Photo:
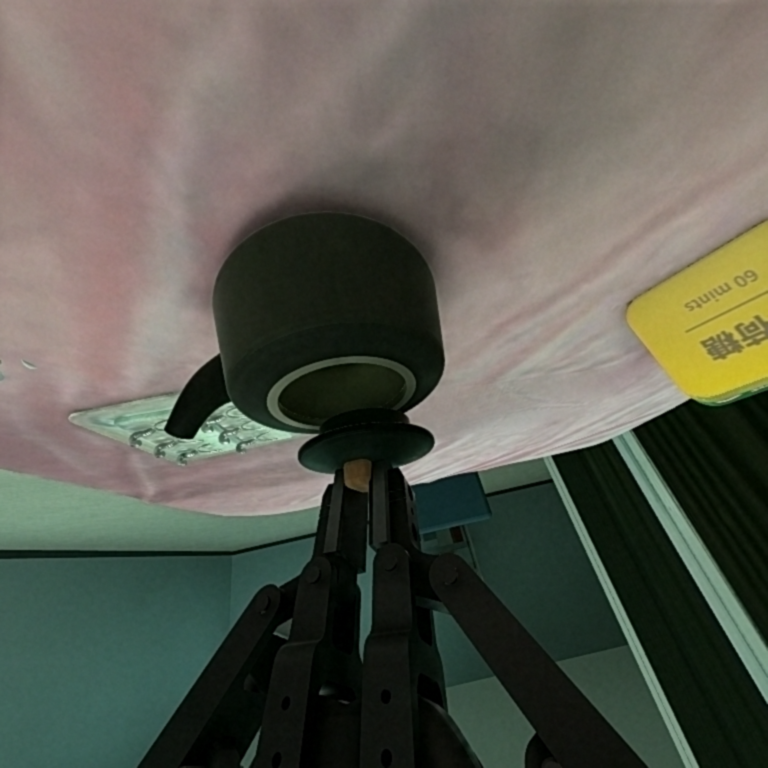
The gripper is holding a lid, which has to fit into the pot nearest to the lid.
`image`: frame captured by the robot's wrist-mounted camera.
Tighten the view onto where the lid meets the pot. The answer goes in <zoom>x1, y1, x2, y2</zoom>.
<zoom>220, 300, 470, 550</zoom>
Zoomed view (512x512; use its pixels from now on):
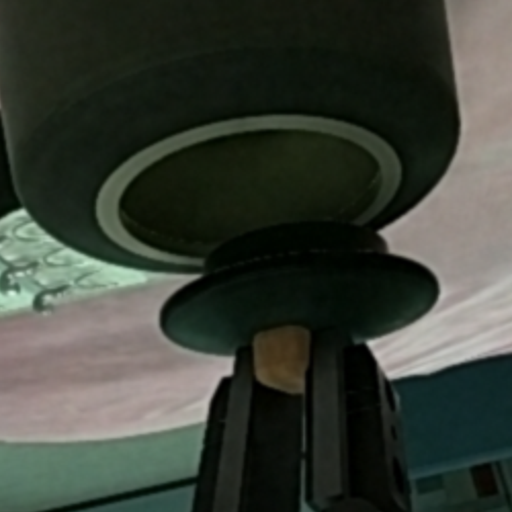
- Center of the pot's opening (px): (255, 204)
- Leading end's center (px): (296, 261)
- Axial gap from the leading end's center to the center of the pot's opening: 3 mm
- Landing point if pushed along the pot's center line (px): (294, 249)
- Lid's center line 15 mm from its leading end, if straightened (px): (308, 325)
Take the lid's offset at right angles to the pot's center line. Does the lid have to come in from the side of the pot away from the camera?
Yes
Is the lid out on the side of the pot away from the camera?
Yes
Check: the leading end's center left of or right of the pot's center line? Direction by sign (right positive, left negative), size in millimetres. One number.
6
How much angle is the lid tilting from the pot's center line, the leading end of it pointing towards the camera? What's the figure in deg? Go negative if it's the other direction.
0
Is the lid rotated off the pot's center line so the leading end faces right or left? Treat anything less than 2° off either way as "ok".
Right
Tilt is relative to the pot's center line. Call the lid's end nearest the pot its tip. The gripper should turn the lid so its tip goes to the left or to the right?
So the tip goes to the left.
